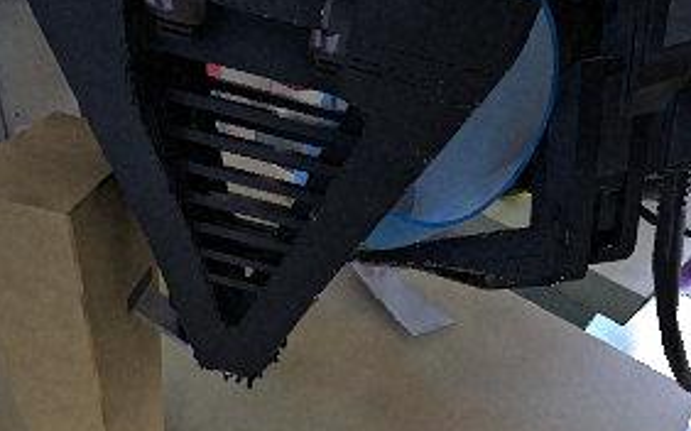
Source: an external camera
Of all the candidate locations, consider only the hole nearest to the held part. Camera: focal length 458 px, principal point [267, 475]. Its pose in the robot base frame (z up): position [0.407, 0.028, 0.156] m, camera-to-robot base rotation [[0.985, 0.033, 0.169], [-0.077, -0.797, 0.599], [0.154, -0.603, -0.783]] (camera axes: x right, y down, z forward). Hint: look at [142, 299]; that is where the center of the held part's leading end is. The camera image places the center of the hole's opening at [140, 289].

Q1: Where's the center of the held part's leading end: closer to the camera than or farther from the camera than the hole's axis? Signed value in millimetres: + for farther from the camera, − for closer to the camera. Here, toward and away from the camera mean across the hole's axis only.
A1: -5
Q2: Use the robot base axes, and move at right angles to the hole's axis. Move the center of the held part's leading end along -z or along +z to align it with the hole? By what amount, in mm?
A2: -z, 1 mm
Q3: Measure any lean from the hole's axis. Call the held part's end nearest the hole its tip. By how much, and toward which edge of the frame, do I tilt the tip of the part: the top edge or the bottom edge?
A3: 21° toward the bottom edge
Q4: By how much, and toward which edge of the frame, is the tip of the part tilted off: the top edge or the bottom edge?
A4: 21° toward the top edge
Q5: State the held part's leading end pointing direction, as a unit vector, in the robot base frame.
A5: [-0.87, 0.28, 0.40]
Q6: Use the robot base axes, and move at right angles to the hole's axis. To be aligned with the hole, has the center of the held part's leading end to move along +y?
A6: Yes
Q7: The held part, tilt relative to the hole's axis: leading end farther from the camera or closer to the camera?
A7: Closer
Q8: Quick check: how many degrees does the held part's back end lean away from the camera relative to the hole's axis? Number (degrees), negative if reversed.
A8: 11
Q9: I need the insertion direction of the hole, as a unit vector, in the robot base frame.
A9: [-0.97, 0.25, 0.00]
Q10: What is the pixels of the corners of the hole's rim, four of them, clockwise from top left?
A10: [149, 268], [150, 281], [130, 310], [129, 297]
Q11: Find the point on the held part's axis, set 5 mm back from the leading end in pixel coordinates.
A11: [160, 311]
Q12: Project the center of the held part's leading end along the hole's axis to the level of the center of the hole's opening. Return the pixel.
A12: [132, 297]
